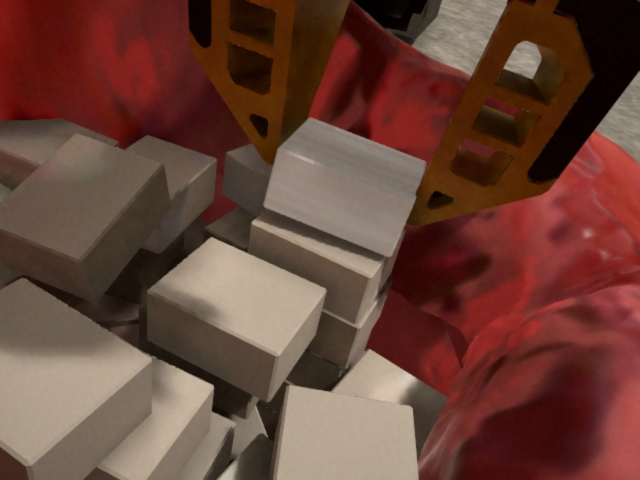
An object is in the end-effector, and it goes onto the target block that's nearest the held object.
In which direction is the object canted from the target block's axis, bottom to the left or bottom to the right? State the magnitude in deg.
4.8° left

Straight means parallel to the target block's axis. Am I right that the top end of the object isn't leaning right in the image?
No

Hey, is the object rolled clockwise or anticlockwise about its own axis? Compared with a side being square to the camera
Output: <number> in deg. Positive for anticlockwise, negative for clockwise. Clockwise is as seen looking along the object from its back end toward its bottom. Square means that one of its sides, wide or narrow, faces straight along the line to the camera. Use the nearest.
-5.2

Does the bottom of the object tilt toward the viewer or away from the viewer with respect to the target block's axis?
toward

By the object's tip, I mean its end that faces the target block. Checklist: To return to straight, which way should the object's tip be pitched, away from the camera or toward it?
The tip should be pitched 3.2° away from the camera.

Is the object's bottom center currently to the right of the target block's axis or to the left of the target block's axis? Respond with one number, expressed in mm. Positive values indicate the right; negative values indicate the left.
+0.9

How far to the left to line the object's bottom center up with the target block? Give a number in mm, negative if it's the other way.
+0.9

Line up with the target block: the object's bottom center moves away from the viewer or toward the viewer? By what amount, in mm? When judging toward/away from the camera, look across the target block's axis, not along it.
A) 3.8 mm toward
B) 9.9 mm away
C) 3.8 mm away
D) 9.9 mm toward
A

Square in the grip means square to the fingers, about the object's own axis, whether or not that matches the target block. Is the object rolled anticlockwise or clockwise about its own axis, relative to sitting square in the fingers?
anticlockwise

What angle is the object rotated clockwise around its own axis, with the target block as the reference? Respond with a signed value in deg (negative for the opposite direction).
-9.6

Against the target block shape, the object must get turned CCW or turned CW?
CW
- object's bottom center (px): [338, 210]
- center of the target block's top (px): [331, 224]
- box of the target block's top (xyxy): [249, 181, 407, 277]
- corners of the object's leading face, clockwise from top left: [294, 169], [405, 213], [390, 259], [261, 207]
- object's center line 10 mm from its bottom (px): [348, 179]
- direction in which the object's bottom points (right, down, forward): [-0.27, 0.80, 0.54]
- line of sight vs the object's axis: 60.9°
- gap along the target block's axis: 2.5 mm
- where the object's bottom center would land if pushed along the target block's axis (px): [336, 217]
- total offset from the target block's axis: 3.9 mm
